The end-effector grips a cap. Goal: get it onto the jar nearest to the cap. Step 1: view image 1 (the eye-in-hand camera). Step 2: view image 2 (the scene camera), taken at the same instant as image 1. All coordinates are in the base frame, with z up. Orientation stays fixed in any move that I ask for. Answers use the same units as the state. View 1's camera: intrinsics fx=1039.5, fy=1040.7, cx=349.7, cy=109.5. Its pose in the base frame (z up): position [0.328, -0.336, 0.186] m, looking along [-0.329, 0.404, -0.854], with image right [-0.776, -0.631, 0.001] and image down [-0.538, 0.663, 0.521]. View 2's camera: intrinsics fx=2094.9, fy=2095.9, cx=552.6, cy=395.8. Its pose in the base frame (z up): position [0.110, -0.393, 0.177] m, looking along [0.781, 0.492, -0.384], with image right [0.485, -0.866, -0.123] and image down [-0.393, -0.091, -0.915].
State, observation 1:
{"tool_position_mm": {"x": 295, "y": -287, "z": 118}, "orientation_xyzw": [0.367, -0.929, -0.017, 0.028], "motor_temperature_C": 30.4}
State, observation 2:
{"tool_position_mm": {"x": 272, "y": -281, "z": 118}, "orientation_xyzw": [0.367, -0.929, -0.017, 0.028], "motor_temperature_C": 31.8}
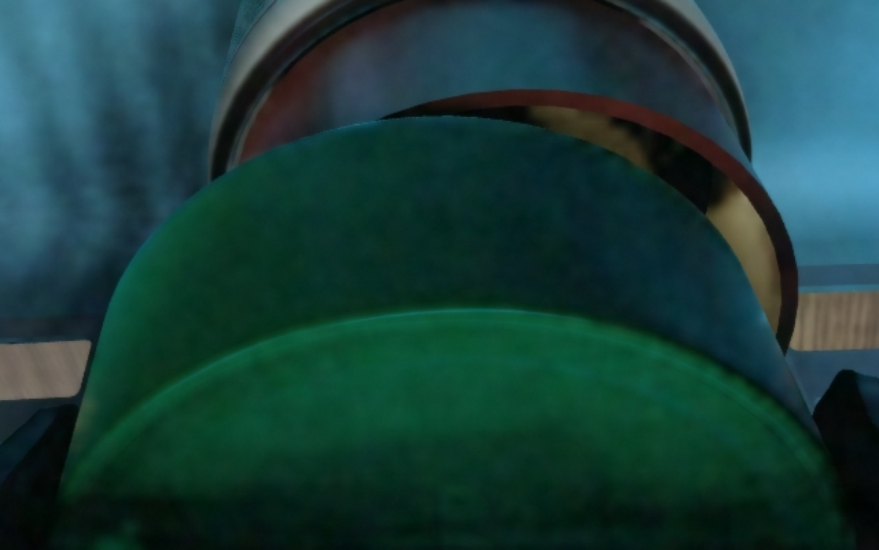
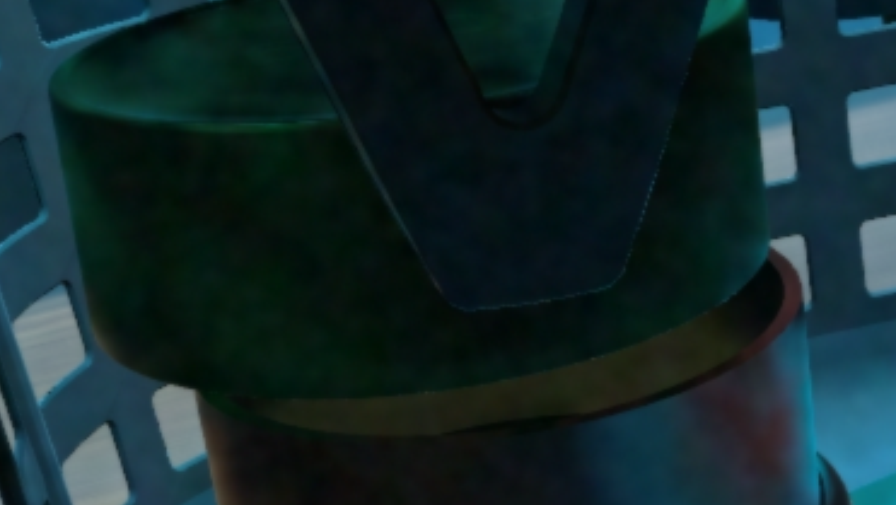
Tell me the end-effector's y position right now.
-281
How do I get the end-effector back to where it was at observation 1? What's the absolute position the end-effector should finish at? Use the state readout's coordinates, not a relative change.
{"x": 295, "y": -287, "z": 118}
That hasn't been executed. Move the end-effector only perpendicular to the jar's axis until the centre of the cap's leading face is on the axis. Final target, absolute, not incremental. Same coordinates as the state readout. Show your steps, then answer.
Now at {"x": 272, "y": -281, "z": 118}
Move by {"x": -3, "y": -9, "z": 0}
x: 272 - 3 = 269
y: -281 - 9 = -290
z: 118 + 0 = 118
Answer: {"x": 269, "y": -290, "z": 118}
